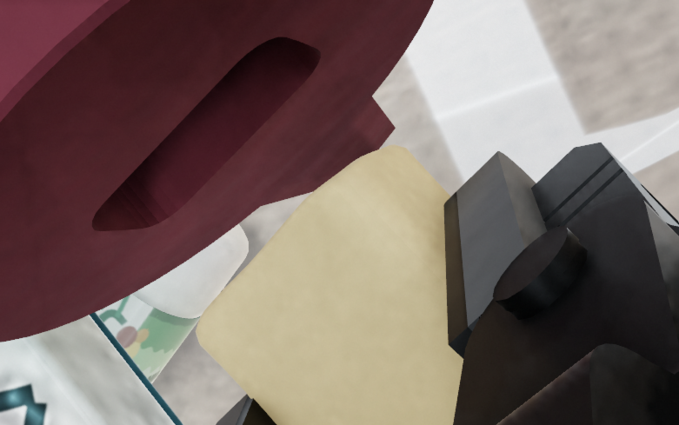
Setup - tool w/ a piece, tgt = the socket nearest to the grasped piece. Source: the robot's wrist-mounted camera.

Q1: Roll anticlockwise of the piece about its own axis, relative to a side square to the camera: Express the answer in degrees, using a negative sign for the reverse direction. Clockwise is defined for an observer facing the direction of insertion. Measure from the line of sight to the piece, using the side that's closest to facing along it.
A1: 33
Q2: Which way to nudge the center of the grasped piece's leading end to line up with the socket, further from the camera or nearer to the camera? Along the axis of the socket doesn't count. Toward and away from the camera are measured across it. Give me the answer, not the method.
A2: further
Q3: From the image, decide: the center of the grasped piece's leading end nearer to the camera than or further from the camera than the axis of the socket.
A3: nearer
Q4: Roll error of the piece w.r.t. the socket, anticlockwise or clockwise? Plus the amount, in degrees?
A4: anticlockwise, 16°
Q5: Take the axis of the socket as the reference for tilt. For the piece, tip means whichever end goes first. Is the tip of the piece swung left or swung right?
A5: It's swung left.
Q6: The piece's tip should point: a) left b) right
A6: b
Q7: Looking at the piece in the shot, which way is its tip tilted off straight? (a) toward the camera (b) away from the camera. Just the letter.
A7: a
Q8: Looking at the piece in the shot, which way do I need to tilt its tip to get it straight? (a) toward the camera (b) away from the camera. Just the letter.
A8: b
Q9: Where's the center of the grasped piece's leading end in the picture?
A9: (289, 233)
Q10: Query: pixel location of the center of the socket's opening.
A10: (208, 140)
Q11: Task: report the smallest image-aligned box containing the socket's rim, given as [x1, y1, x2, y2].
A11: [75, 29, 332, 232]
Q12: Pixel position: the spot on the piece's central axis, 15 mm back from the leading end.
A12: (397, 352)
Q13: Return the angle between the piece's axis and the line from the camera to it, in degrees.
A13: 80°
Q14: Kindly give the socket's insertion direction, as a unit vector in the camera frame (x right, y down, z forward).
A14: [-0.64, -0.76, 0.14]
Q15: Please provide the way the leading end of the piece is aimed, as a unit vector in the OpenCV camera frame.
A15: [-0.67, -0.74, 0.09]
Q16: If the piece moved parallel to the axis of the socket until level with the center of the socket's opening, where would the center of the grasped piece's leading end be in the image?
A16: (206, 134)
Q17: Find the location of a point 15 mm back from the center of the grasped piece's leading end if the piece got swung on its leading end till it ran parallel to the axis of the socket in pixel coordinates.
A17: (392, 356)
